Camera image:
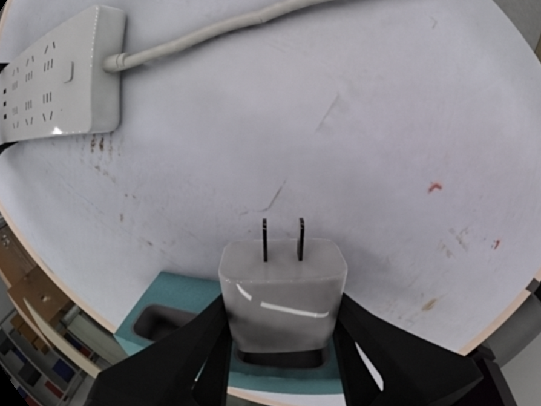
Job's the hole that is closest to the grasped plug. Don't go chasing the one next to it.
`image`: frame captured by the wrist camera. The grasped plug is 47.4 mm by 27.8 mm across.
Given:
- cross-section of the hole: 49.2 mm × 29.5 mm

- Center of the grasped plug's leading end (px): (281, 331)
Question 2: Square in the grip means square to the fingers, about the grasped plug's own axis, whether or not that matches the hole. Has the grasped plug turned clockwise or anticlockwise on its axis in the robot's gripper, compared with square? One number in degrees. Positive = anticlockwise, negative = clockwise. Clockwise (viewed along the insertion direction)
2
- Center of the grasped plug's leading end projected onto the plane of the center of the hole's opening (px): (282, 349)
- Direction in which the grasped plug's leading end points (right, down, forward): [-0.02, 0.95, 0.32]
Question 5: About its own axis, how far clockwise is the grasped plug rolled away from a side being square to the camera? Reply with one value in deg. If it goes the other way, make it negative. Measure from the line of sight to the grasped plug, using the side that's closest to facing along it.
-4
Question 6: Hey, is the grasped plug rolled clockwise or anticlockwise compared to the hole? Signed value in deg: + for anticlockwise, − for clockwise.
9
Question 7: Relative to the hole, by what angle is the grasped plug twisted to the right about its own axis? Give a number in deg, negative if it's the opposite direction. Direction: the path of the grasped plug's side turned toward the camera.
9
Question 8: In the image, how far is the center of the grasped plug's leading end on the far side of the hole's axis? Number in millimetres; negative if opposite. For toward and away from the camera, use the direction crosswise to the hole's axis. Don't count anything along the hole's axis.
-3
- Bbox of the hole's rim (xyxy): [234, 322, 327, 368]
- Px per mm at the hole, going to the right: 1.8
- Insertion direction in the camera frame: [0.00, 0.94, 0.33]
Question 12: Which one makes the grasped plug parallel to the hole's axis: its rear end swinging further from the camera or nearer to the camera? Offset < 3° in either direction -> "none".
none
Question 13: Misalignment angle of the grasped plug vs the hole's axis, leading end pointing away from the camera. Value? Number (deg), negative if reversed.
-1
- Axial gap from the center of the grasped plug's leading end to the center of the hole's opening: 18 mm
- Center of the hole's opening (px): (282, 345)
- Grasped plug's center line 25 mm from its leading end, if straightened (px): (281, 299)
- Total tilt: 1°
